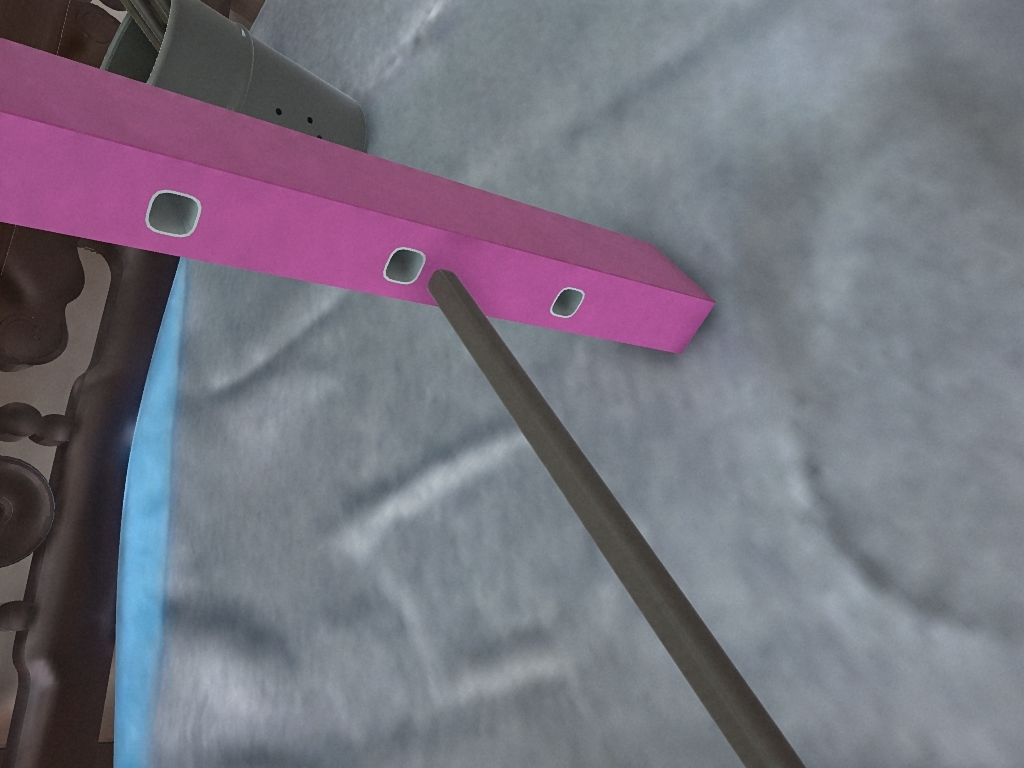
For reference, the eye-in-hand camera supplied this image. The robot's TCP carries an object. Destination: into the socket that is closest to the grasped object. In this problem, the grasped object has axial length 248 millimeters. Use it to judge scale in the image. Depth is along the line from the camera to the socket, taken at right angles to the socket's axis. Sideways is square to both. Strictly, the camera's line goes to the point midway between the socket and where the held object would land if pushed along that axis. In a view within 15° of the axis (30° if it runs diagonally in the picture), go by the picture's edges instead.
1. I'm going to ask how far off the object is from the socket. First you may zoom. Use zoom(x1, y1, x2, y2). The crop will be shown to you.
zoom(340, 170, 530, 360)
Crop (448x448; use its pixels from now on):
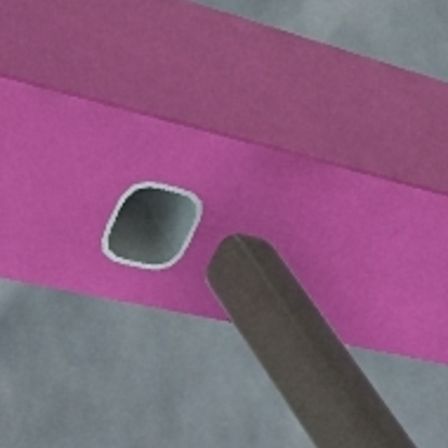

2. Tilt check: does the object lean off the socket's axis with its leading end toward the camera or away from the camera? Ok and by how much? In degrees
toward, 1°

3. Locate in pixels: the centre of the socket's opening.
(152, 226)

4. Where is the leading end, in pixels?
(236, 259)

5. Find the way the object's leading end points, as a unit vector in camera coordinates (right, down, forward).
[-0.44, -0.63, 0.64]

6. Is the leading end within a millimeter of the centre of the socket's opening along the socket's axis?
no

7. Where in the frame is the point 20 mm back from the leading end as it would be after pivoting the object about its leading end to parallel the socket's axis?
(332, 394)

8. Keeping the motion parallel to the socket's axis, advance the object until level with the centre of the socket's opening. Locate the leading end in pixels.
(201, 210)

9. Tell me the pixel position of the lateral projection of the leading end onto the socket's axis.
(185, 276)
